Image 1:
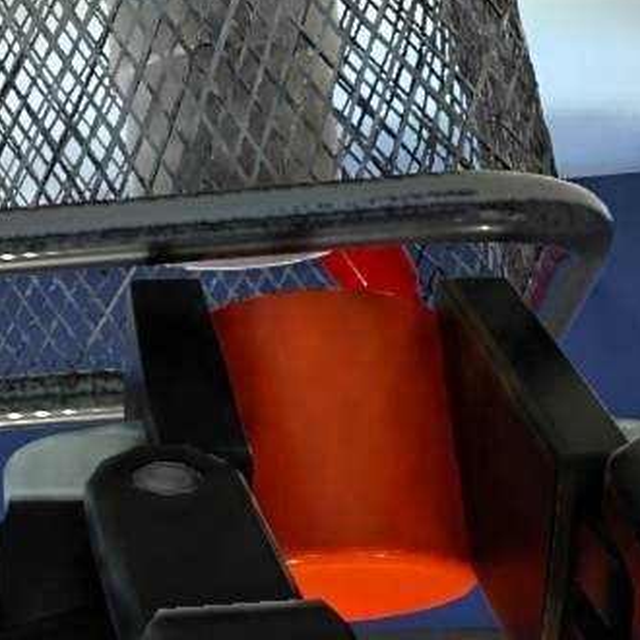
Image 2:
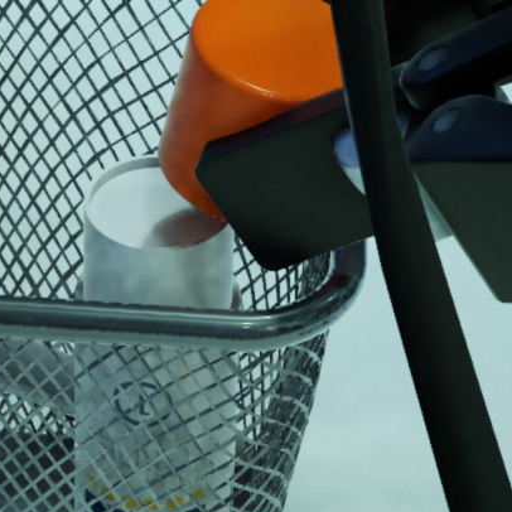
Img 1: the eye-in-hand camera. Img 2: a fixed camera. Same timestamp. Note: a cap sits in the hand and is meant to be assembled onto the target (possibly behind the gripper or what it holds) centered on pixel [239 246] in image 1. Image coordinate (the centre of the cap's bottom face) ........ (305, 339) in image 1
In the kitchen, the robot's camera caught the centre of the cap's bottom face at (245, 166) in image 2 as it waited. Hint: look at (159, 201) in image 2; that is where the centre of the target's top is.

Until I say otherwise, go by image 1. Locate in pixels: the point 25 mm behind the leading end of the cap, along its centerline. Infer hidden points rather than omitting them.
(333, 592)
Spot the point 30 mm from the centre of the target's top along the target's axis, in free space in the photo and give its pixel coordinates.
(261, 525)
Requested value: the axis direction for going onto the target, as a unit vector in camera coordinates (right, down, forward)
[-0.04, -0.94, 0.33]
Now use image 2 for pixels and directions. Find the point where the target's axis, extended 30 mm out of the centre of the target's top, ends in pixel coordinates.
(163, 47)
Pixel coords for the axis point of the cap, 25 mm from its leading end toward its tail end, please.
(280, 40)
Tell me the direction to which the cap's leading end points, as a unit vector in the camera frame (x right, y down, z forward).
[-0.18, 0.71, 0.68]
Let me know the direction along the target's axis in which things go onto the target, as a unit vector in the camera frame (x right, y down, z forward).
[0.00, 0.75, 0.66]
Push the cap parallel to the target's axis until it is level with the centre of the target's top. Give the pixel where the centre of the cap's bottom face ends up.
(241, 233)
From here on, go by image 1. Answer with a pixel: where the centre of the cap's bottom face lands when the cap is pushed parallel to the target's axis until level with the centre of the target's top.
(294, 212)
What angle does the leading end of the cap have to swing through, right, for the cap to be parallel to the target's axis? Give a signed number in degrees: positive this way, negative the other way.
+1
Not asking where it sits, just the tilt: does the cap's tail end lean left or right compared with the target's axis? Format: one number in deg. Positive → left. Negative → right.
-1
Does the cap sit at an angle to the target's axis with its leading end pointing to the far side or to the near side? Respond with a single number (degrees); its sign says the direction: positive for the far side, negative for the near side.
+10
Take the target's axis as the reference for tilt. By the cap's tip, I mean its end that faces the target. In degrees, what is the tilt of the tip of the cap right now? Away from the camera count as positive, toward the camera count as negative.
+10°
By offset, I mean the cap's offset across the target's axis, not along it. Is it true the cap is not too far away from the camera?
Yes
